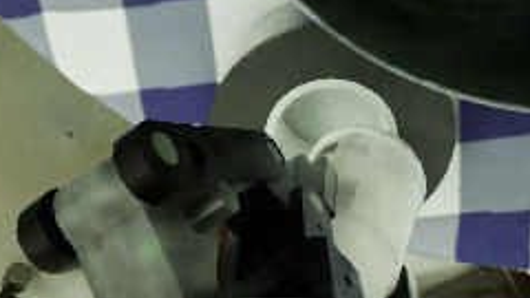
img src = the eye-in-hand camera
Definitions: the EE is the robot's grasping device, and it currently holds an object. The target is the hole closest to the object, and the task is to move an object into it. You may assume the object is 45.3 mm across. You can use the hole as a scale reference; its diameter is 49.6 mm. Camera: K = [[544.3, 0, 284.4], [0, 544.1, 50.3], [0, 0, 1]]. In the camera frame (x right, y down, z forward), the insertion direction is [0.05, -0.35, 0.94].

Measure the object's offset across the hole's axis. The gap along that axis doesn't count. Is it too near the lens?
No

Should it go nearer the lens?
Yes

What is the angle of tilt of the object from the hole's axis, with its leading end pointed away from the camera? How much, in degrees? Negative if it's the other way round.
6.0

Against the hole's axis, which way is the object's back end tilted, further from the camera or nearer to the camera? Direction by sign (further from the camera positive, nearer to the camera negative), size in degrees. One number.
-6.0

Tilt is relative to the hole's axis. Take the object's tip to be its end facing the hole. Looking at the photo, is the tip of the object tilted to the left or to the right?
To the right.
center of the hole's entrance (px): (330,139)
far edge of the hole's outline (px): (336,188)
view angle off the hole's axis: 29.7 degrees
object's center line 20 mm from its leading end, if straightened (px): (369,211)
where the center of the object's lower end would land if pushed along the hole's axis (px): (358,141)
